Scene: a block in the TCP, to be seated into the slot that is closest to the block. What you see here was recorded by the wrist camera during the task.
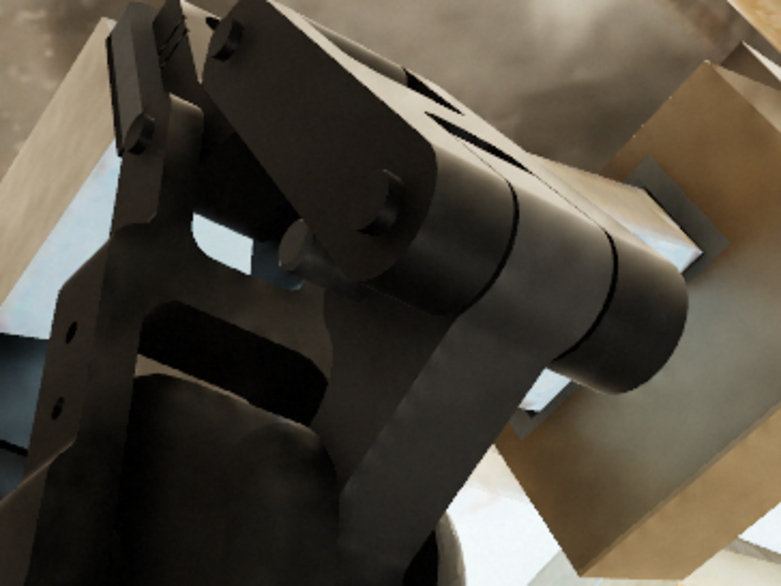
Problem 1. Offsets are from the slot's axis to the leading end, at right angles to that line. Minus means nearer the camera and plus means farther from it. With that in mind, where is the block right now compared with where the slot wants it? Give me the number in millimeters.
-4.2 mm

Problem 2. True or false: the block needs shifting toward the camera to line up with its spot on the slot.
False

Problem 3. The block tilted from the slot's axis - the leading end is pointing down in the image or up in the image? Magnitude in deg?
Down, 0.4°

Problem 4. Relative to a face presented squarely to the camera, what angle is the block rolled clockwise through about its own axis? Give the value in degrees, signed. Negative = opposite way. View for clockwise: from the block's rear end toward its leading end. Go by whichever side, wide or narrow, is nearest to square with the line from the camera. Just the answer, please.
+34.9

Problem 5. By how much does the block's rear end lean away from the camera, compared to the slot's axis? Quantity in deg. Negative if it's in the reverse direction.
-0.9

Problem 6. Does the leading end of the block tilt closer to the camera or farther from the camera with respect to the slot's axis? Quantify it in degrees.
Farther, 0.9°

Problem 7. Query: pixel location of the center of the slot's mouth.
(583, 300)

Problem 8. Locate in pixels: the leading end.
(591, 302)

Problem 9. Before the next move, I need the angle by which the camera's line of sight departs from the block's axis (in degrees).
34.3°

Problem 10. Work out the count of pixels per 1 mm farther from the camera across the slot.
3.9

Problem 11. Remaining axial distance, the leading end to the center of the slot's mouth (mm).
3.2 mm

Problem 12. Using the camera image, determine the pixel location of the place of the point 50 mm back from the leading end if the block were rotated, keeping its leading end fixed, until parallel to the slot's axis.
(437, 269)

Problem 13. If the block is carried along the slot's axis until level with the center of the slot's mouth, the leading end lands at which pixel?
(599, 304)

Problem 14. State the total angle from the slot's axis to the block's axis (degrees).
0.9°
